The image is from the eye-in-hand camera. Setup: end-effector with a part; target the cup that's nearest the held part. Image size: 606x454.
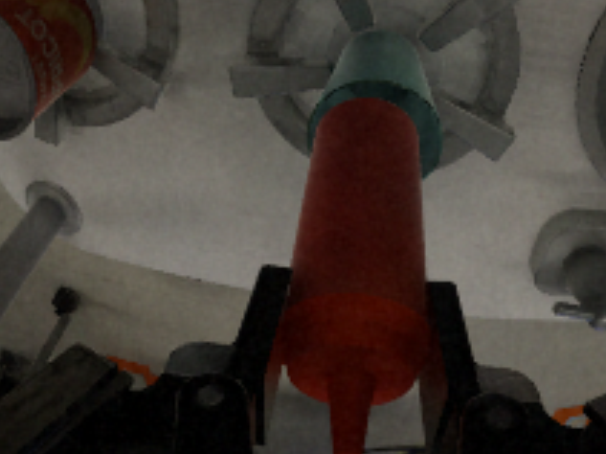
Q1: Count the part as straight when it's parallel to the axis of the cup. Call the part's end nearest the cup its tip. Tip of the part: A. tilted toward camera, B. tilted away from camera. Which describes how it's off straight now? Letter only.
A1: A
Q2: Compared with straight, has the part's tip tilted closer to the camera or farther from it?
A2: Closer to the camera.
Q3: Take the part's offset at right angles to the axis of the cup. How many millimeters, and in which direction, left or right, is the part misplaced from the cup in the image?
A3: 3 mm, left
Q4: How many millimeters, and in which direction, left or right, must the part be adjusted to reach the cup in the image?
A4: 3 mm, right
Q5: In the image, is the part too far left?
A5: Yes
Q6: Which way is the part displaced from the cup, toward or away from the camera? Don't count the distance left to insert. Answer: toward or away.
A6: toward
